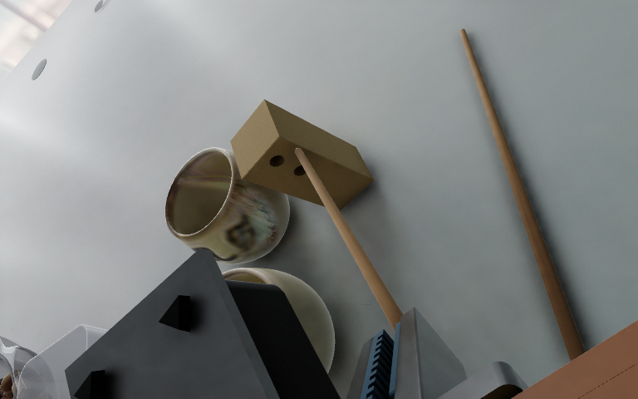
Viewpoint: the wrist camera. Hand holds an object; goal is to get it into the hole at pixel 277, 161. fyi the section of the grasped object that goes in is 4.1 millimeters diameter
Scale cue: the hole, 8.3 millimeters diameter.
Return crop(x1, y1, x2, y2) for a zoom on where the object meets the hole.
crop(240, 90, 340, 190)
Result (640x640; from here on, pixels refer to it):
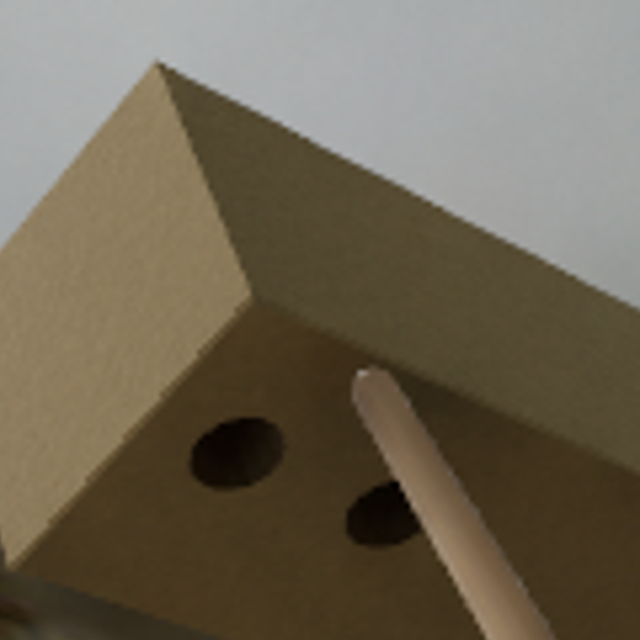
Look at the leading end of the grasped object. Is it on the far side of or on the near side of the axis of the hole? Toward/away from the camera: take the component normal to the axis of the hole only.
near side
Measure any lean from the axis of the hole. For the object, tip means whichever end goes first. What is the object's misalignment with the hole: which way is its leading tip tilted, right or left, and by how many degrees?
Left, 4.4 degrees
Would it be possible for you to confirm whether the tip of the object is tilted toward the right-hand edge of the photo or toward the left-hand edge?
It is tilted toward the left-hand edge.
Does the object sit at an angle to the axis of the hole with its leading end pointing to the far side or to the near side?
far side
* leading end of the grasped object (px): (367, 379)
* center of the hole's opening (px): (237, 454)
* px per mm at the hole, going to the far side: 8.2
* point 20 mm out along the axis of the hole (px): (304, 627)
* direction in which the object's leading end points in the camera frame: [-0.37, -0.65, 0.67]
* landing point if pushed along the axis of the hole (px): (359, 361)
